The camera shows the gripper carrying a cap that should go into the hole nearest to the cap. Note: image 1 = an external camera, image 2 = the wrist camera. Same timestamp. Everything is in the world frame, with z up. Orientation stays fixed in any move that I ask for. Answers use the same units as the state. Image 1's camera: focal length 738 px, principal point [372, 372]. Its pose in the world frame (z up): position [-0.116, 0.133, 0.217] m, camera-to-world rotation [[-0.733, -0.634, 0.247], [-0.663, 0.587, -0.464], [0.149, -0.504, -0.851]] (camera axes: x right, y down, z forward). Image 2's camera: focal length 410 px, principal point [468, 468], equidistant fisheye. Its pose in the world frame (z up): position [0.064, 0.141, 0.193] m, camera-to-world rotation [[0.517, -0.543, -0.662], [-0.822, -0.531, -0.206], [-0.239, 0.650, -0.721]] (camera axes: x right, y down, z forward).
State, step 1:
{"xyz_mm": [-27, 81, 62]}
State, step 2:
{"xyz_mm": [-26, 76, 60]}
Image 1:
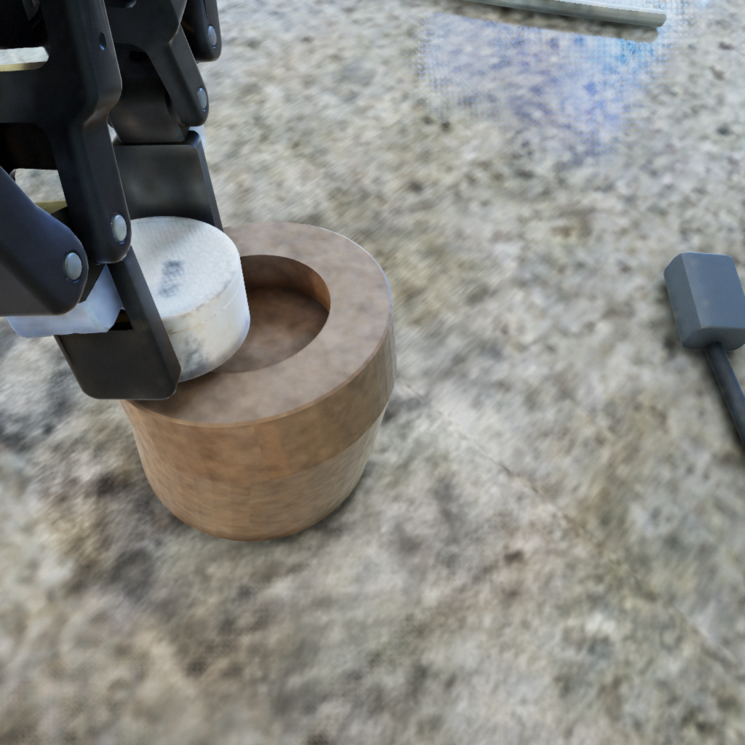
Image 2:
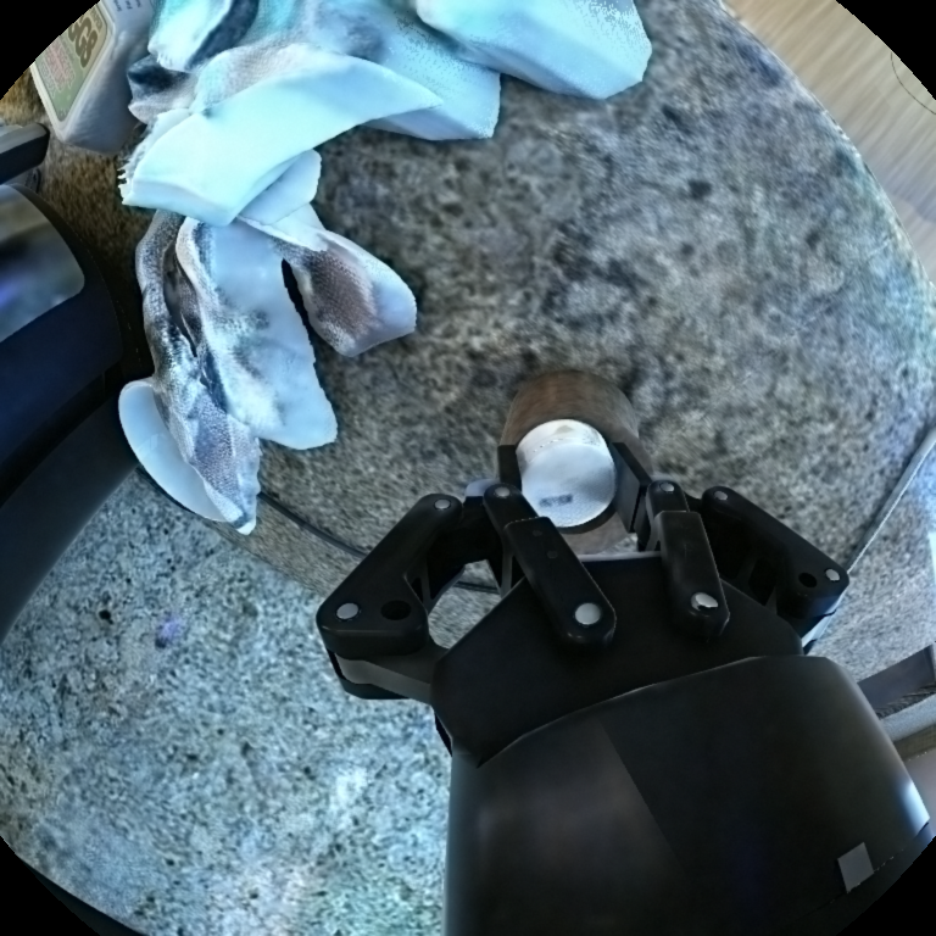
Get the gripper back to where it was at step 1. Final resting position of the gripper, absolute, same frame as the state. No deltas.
[-27, 81, 62]

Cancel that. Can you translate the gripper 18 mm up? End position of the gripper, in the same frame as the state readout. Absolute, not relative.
[-26, 76, 78]

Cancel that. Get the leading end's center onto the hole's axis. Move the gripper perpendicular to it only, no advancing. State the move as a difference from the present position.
[-9, -17, 3]
